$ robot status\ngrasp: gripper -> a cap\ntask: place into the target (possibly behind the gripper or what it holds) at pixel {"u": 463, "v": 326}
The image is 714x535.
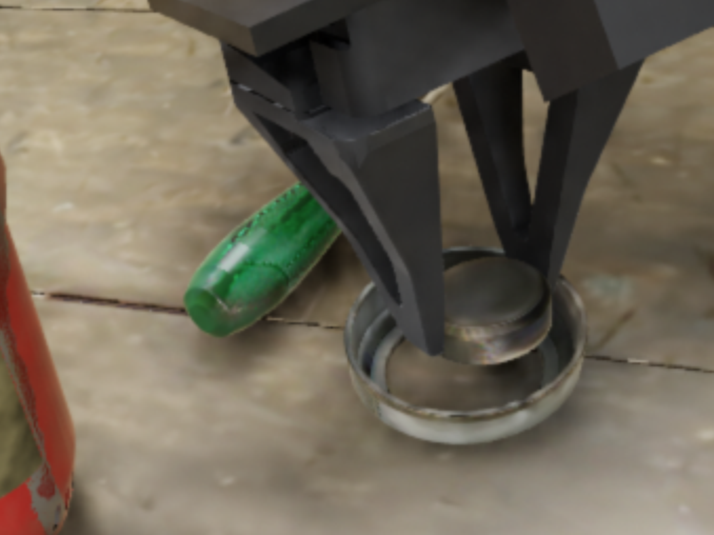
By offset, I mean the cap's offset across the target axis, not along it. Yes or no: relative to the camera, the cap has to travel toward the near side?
No

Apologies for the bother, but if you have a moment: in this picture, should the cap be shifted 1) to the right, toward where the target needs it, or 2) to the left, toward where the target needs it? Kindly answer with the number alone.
2

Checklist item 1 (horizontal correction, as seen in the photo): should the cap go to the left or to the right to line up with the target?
Left

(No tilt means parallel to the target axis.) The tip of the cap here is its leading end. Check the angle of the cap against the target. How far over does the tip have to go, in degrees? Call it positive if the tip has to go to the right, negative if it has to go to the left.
-5.0°

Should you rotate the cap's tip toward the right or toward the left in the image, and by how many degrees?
Toward the left, 5.0°

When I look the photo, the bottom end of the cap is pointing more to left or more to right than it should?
right

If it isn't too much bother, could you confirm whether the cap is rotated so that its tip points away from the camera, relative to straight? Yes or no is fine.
No
